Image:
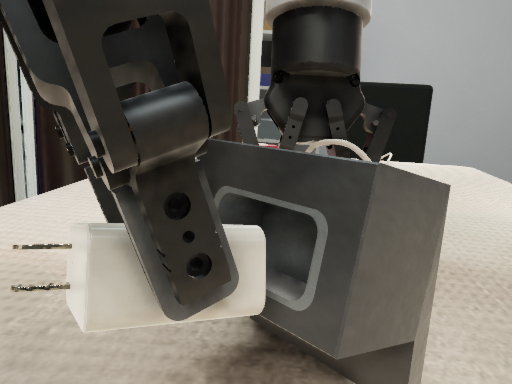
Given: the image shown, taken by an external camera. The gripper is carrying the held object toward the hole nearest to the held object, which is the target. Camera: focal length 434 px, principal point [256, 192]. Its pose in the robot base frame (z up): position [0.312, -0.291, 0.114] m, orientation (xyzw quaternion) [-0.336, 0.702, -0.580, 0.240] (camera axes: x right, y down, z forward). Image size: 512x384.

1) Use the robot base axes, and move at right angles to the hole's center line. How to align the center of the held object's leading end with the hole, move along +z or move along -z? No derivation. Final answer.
+z
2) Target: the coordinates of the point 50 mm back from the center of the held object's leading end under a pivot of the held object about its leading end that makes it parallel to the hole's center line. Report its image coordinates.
[91, 262]
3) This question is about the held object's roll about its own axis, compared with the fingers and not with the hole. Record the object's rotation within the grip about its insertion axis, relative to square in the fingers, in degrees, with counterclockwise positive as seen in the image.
+11.3°
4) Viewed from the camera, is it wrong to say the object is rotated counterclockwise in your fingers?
No
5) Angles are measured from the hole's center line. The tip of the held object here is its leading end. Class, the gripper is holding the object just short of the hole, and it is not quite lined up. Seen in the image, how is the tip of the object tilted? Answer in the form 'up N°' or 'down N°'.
up 3.1°
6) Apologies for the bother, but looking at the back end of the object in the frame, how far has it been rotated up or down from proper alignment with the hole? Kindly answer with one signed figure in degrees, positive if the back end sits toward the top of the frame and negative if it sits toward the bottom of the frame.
-3.1°
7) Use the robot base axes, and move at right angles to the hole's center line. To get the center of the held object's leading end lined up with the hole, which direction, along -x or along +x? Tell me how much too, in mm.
-x, 2.1 mm
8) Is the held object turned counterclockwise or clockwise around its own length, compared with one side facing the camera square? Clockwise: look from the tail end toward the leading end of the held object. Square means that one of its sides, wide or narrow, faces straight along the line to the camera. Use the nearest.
clockwise
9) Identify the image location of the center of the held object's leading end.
[231, 263]
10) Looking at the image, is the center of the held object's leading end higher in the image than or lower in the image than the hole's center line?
lower
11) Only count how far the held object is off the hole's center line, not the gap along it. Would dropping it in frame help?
No
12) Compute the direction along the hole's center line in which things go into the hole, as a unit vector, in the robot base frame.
[0.00, -0.97, -0.22]
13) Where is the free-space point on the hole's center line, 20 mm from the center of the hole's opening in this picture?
[213, 238]
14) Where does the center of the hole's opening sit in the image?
[257, 241]
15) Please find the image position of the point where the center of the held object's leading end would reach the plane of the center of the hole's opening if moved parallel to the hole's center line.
[248, 264]
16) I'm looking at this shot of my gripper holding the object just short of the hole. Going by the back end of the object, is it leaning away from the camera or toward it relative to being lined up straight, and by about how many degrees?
Away from the camera, 15.4°
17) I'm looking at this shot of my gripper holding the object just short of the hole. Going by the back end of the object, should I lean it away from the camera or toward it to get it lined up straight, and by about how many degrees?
Toward the camera, 15.4°
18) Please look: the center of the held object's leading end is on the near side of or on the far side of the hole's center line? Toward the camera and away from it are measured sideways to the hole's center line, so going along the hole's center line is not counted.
far side
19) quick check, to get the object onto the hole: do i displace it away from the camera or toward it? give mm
toward the camera, 4.5 mm
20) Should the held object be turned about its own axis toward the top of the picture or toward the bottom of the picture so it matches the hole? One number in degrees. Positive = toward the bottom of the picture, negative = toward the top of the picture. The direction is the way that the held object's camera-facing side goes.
12.0
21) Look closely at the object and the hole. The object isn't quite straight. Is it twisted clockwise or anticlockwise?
anticlockwise
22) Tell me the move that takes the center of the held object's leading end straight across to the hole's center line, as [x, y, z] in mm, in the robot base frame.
[-2.1, -2.0, 8.8]
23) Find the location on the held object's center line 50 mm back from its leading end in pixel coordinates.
[77, 269]
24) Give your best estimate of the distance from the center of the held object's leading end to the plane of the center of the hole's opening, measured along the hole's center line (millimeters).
8.0 mm
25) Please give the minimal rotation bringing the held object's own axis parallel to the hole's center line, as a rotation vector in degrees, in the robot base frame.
[7, -3, 14]
